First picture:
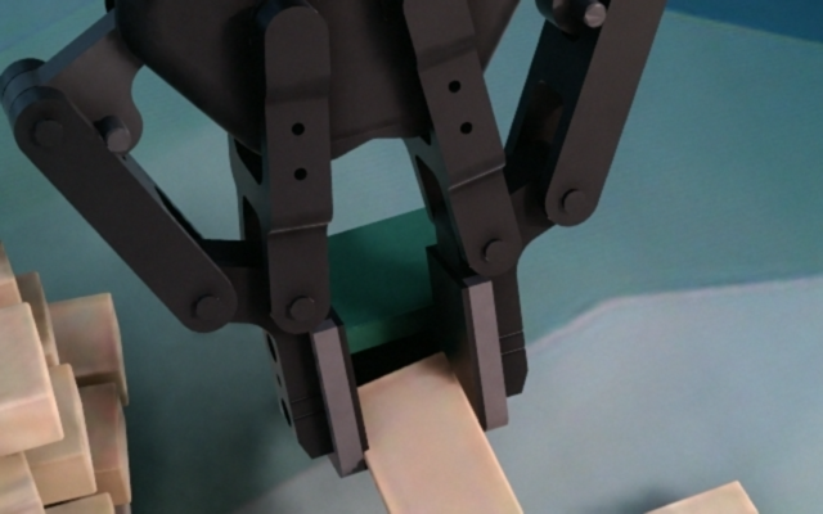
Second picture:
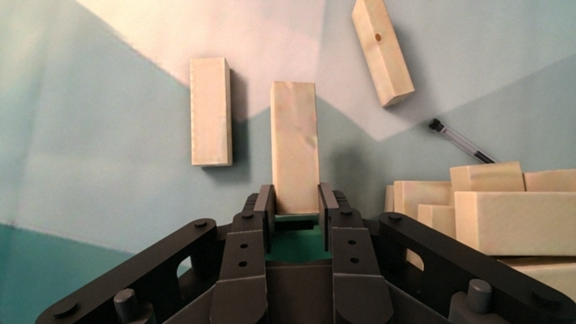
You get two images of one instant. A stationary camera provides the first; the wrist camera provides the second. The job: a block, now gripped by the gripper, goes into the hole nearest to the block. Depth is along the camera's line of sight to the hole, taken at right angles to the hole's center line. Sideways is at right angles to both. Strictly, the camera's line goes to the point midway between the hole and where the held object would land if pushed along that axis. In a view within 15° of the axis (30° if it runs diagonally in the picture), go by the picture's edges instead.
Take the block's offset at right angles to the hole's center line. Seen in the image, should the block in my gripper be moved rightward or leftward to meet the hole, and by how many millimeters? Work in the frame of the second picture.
Leftward, 3.6 mm
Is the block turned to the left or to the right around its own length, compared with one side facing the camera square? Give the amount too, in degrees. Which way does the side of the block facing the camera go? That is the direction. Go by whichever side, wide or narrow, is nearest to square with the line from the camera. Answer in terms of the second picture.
11 degrees right
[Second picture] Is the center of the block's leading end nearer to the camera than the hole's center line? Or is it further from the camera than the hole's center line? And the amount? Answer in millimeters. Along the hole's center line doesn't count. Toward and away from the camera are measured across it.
0.5 mm further
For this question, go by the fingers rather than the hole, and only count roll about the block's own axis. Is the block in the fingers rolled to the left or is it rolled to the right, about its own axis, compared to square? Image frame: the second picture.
Right
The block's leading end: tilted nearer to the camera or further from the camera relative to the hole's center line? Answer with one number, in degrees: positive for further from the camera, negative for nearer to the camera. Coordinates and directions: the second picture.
-14
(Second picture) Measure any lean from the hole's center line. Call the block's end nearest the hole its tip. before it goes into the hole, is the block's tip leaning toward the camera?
yes
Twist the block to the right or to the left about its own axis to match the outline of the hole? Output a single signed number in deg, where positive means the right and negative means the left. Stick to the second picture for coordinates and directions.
-11
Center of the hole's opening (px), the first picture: (401,366)
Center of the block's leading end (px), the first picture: (396,389)
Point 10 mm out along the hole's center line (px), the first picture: (417,392)
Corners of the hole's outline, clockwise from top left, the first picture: (342,356), (452,321), (458,375), (351,410)
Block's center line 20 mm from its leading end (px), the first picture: (429,461)
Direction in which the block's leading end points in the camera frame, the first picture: [-0.36, -0.71, 0.61]
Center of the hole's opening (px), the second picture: (291,225)
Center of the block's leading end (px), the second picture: (296,214)
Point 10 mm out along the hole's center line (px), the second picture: (290,208)
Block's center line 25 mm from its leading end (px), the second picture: (295,169)
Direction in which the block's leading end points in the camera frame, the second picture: [0.04, 0.99, -0.13]
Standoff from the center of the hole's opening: 6.3 mm
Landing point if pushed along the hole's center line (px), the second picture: (297,224)
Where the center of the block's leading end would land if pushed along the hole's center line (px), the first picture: (386,372)
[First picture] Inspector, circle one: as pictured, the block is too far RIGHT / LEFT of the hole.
Left
